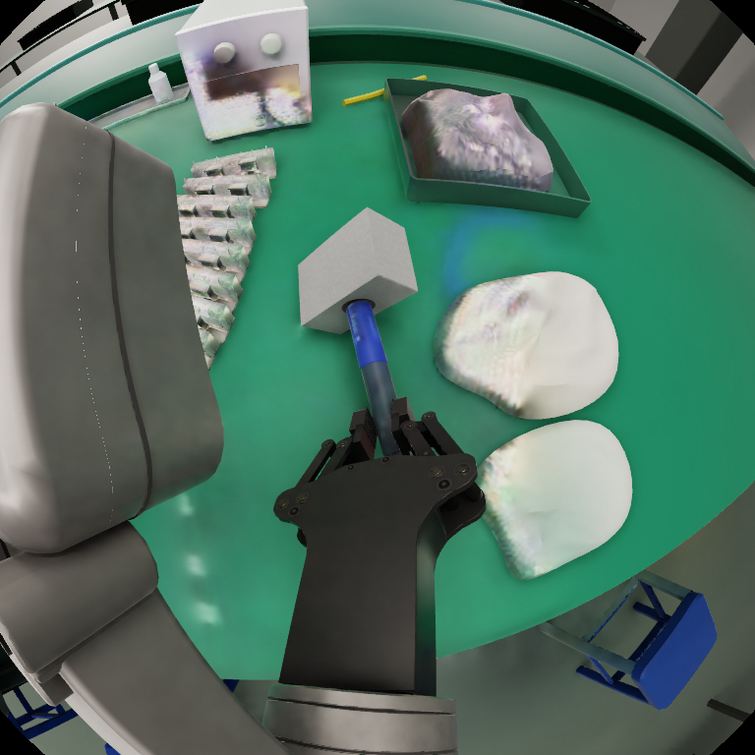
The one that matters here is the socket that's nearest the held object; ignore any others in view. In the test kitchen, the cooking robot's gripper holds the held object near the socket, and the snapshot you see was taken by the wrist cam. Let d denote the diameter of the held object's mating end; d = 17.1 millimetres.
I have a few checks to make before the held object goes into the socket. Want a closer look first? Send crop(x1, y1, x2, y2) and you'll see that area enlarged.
crop(300, 270, 430, 400)
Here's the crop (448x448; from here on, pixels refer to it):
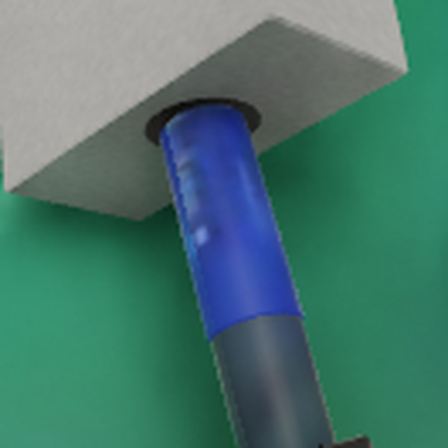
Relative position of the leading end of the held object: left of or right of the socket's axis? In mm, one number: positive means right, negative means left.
-0.2
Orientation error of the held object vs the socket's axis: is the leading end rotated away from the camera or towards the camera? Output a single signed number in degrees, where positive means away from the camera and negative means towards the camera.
+1
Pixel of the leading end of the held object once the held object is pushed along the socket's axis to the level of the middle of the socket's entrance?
(200, 118)
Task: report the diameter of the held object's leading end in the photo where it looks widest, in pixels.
87
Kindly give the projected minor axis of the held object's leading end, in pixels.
40
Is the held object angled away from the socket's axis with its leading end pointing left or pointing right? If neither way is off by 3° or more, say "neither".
Left
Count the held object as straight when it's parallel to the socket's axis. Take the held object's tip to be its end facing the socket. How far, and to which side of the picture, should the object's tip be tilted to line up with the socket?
7° to the right
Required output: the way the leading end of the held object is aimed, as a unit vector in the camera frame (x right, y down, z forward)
[-0.25, -0.93, 0.27]
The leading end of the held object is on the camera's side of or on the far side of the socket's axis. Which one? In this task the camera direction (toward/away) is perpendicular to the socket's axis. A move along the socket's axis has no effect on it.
Camera's side
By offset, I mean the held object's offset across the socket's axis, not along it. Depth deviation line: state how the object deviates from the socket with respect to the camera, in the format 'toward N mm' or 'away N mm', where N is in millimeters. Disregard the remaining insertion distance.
toward 3.1 mm
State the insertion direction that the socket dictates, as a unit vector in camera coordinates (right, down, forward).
[-0.13, -0.96, 0.25]
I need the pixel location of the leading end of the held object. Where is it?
(201, 124)
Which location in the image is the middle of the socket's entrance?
(202, 125)
